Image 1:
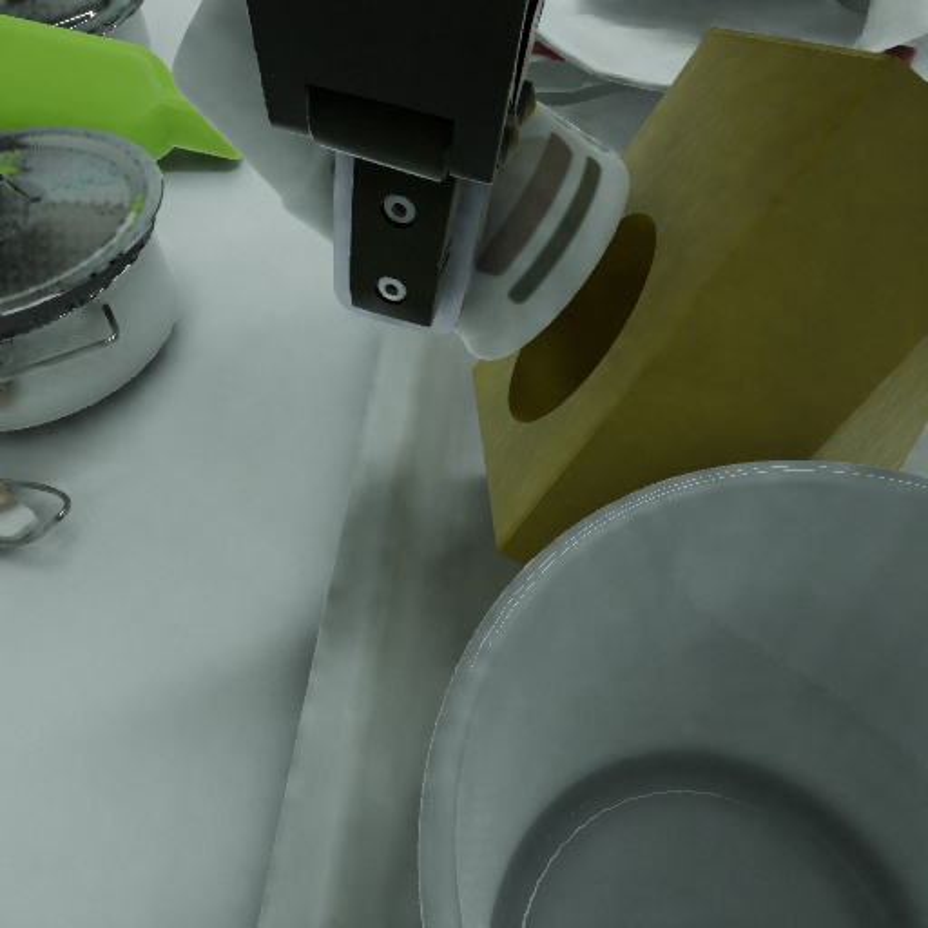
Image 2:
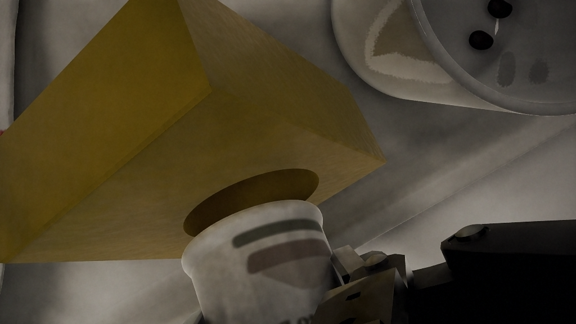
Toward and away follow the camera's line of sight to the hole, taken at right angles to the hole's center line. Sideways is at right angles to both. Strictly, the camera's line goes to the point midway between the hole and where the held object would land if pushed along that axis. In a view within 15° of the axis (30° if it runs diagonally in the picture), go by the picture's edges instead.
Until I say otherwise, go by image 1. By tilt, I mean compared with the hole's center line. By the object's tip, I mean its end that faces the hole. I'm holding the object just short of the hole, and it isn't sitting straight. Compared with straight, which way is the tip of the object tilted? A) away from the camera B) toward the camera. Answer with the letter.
A
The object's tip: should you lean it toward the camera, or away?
toward
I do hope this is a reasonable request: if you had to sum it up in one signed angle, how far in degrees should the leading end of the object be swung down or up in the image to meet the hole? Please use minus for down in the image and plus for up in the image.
+3.8°
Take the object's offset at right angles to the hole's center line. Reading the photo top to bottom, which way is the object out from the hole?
Toward the top
